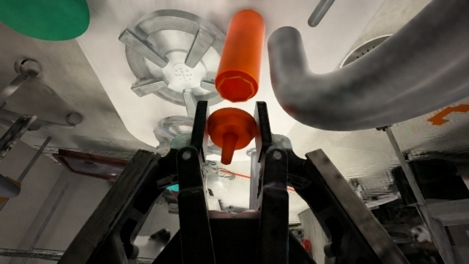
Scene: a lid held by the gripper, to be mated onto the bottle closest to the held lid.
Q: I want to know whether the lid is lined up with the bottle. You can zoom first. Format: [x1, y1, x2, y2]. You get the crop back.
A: [150, 40, 310, 200]
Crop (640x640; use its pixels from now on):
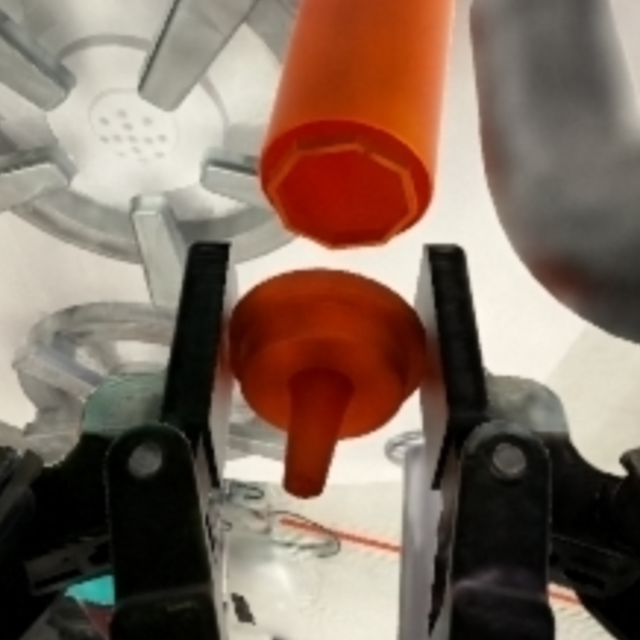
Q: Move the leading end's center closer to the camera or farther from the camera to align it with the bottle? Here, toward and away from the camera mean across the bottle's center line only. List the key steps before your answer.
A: Leading end at (327, 341), bottle at (341, 201)
Gap along the axis ≈ 31.5 mm
Pushed straight on, it lands at (340, 211)
Its miss has a component of 9.7 px farther from the camera
Scale that way ≈ 3.63 px/mm
Offset = 9.7 / 3.63 = 2.7 mm
Answer: Closer
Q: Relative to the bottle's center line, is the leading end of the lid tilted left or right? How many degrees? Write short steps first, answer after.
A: Leading end at (327, 341)
30 mm back along its center line: (314, 483)
If it were straight, that would be at (311, 499)
The difference has a component of 1.7 px right
At about 6.53 px/mm, that's 1.7 / 6.53 = 0.3 mm
Its rear end leans asin(0.3 / 30) = 1° that way, so its leading end points left
Answer: Left, 1°
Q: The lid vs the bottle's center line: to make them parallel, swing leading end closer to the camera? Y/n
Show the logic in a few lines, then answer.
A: If it were straight, the lid would be seen about 55° from end-on
It's seen about 45° from end-on
Its rear end leans 55 - 45 = 10° closer to the camera, so its leading end points farther from the camera
Answer: Yes
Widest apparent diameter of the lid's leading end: 199 px
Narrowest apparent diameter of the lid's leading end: 140 px
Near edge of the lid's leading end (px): (334, 264)
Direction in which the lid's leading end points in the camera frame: [0.05, -0.73, 0.68]
